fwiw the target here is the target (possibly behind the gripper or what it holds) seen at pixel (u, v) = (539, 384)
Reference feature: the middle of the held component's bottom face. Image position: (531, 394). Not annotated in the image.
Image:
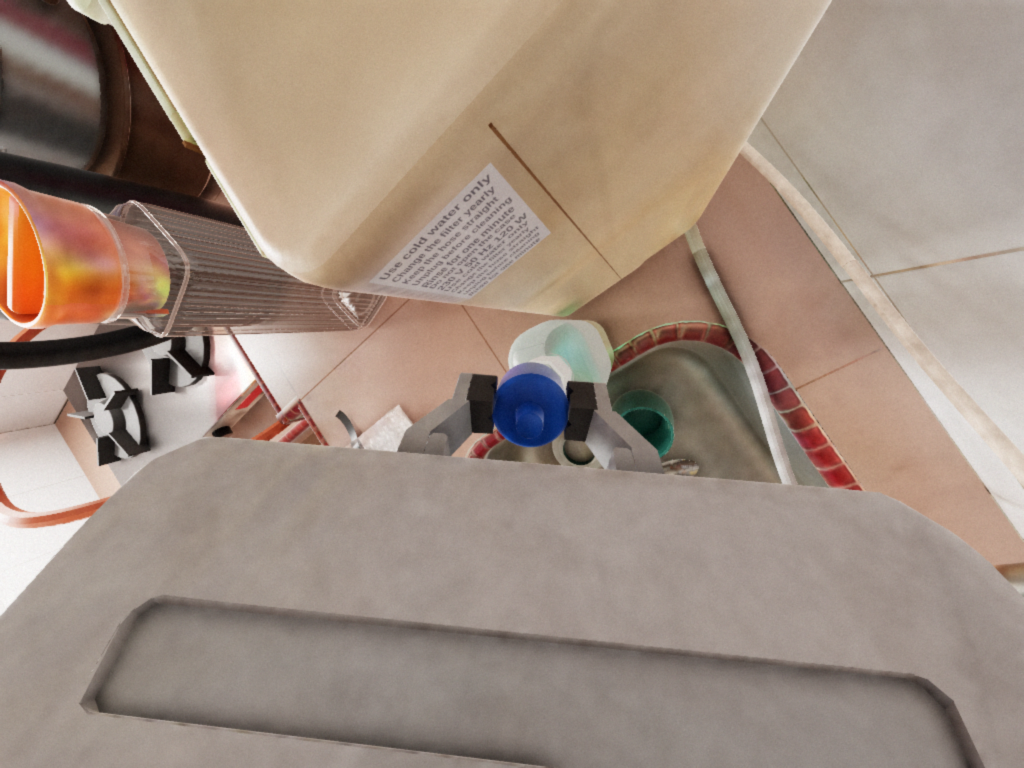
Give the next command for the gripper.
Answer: Tilt the held component's back end 14.6° left and 3.9° up in the image, pivoting on its leading end. Shift the held component 2 mm right and 3 mm up in the image. Then slide it straight on.
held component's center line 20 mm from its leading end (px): (530, 408)
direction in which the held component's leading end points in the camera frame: [0.07, -0.25, 0.97]
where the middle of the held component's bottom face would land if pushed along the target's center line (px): (535, 391)
